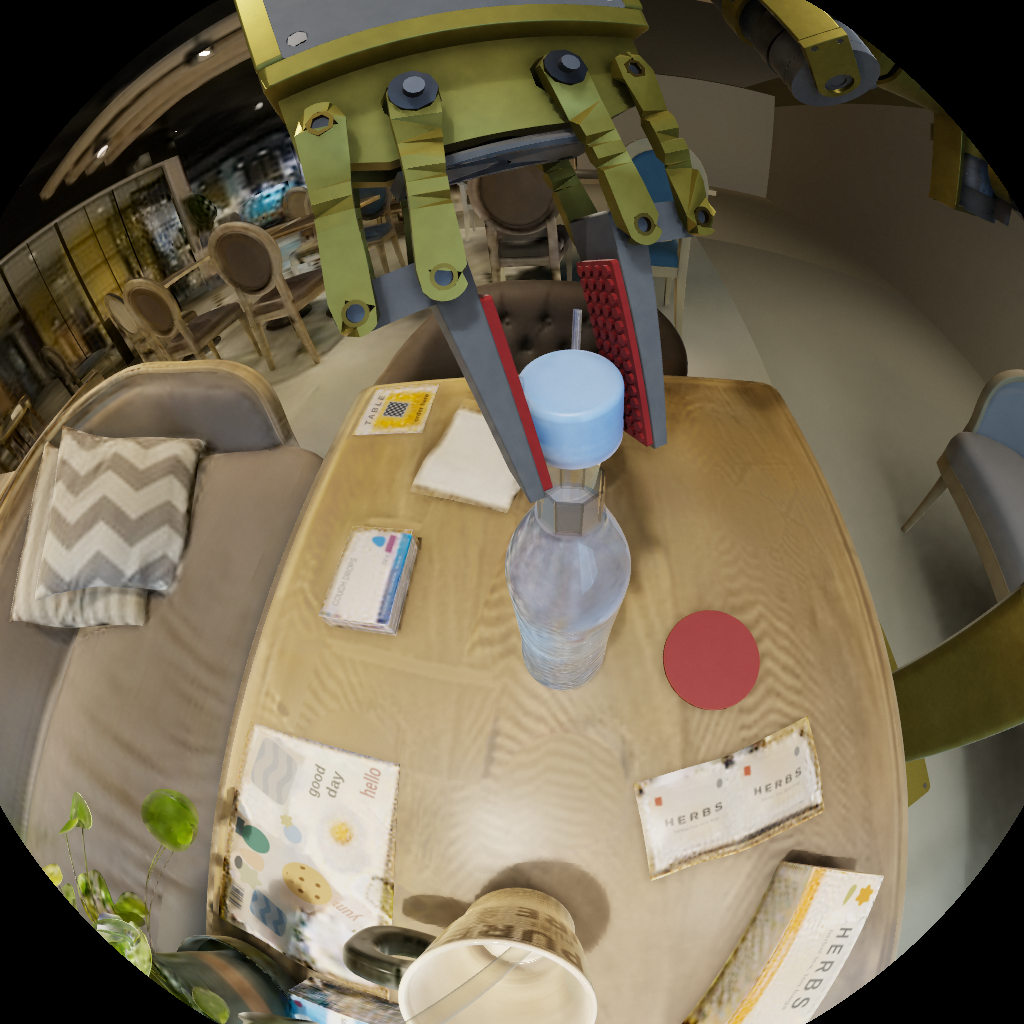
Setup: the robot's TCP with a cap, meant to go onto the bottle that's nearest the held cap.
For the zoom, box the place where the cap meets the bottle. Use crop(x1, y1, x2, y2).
crop(470, 360, 690, 580)
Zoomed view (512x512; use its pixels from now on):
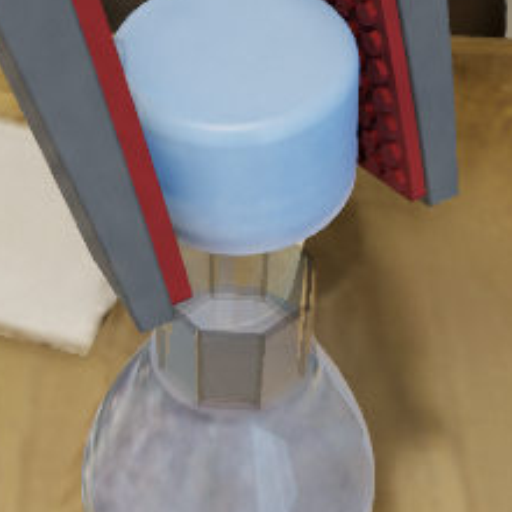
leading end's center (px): (240, 167)
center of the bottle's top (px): (235, 276)
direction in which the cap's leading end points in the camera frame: [0.16, 0.51, 0.84]
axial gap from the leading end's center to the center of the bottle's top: 22.6 mm
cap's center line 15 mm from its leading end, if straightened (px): (241, 79)
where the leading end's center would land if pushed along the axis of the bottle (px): (237, 276)
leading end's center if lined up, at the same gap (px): (237, 167)
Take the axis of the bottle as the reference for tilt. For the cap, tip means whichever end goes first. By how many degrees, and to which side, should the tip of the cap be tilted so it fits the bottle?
3° to the left
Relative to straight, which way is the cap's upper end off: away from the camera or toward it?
Its upper end is off toward the camera.
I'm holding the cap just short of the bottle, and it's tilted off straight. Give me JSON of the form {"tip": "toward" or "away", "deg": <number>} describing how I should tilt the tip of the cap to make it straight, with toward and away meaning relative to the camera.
{"tip": "toward", "deg": 7}
